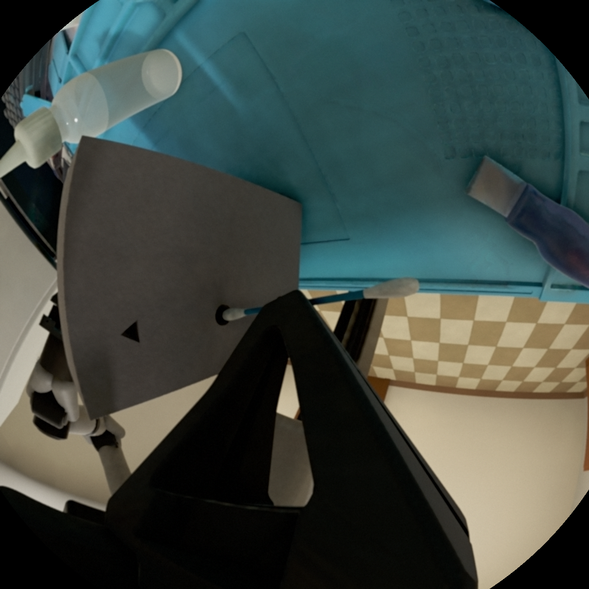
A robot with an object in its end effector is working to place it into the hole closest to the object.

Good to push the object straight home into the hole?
Not yet. Swing the object's rear end 12.2° down in the image and 9.7° farther from the camera, pivoting on its leading end. Then guide it straight in.
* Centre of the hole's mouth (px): (223, 315)
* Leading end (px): (224, 315)
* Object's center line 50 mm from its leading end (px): (327, 299)
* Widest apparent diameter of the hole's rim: 22 px
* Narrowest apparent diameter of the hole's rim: 16 px
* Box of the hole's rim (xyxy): [215, 304, 231, 325]
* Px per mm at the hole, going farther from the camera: 1.7
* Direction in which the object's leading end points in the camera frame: [-0.78, 0.15, 0.61]
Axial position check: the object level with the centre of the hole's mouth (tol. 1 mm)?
Yes
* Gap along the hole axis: 0.3 mm
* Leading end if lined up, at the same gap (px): (224, 315)
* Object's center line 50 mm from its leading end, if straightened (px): (336, 339)
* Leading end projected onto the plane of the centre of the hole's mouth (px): (224, 315)
